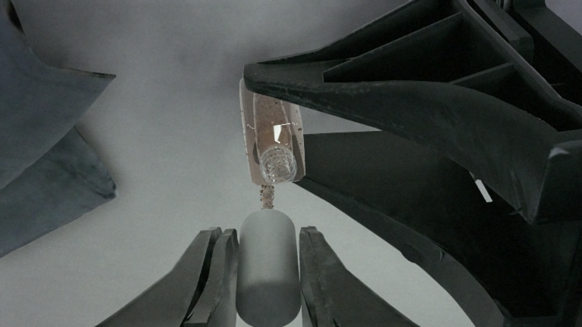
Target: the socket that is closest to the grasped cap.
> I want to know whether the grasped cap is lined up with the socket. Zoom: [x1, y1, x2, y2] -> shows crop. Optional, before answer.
[190, 120, 330, 260]
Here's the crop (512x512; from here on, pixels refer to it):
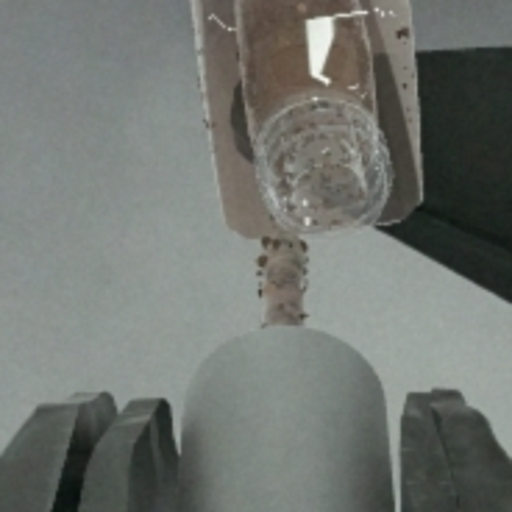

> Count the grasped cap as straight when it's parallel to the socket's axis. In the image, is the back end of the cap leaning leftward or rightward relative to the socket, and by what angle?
Leftward, 3°

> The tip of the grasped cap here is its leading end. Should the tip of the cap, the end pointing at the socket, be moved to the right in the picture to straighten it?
No

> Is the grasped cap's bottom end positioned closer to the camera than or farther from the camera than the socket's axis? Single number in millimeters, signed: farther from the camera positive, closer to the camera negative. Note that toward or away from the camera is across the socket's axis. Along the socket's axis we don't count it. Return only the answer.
-3.1

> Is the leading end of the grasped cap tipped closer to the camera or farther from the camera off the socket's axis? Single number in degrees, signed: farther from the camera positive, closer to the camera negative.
8

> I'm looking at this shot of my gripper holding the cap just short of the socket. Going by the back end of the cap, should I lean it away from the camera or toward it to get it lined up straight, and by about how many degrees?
Away from the camera, 8°

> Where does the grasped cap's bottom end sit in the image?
[282, 247]

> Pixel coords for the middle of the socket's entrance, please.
[328, 195]

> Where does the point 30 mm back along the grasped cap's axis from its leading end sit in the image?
[284, 455]

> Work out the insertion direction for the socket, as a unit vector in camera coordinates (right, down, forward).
[-0.11, -0.56, 0.82]

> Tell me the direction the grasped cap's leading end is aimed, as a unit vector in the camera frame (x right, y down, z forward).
[-0.04, -0.45, 0.89]

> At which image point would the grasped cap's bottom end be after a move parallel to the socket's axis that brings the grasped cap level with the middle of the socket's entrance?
[273, 174]

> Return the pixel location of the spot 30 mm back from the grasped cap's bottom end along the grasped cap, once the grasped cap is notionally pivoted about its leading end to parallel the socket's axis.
[313, 496]

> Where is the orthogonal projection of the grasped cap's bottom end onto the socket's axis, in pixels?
[340, 268]
